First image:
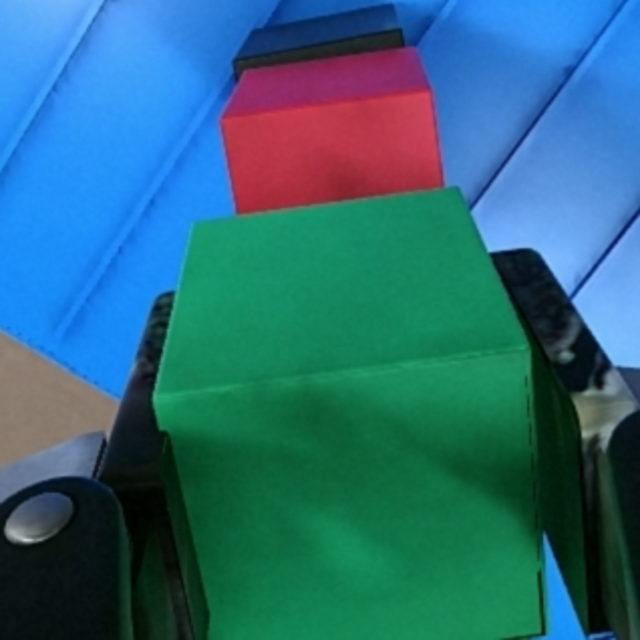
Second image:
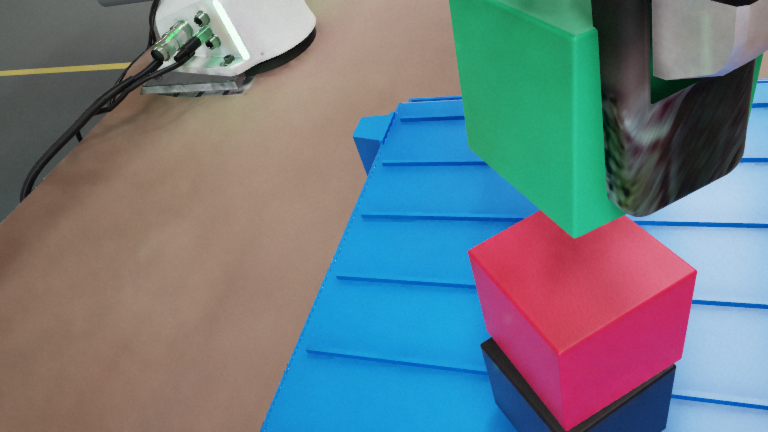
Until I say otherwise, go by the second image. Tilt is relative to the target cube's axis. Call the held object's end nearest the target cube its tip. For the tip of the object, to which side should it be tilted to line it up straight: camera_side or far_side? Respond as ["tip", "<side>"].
["tip", "far_side"]
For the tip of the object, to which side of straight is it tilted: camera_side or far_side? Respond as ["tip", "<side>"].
["tip", "camera_side"]
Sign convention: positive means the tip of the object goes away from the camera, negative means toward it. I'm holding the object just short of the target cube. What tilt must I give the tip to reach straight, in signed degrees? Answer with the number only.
6
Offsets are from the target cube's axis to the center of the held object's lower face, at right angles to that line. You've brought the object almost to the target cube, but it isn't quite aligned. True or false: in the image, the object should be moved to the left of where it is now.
True
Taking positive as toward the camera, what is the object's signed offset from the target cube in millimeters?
-3.1 mm
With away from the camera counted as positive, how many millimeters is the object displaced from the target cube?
3.1 mm
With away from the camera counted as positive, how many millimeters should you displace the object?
-3.1 mm
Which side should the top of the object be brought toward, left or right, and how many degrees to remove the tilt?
Left, 2°
